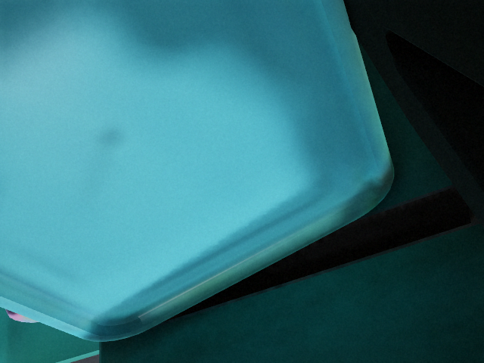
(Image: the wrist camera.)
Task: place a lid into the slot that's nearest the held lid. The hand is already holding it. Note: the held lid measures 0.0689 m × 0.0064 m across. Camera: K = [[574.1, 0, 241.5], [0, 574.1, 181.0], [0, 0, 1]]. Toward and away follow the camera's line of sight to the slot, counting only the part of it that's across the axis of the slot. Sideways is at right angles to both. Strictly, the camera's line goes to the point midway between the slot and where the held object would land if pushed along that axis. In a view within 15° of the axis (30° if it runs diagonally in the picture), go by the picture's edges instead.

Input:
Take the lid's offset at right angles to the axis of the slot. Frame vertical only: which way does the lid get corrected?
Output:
Toward the top
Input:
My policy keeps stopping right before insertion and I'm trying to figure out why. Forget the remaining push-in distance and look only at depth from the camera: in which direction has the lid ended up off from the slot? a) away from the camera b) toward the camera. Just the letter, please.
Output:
a
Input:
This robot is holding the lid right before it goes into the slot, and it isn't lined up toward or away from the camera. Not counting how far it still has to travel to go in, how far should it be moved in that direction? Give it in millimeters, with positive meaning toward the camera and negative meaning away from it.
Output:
+6 mm
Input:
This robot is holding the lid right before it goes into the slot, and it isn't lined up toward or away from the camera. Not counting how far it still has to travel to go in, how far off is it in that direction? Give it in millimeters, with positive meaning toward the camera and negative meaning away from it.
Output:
-6 mm
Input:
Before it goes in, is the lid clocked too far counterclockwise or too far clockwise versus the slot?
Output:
counterclockwise
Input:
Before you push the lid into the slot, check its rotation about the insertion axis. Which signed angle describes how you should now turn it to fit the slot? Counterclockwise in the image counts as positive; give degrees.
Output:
-12°
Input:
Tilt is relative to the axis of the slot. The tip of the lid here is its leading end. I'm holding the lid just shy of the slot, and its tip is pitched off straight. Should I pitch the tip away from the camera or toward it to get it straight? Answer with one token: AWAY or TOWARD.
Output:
TOWARD
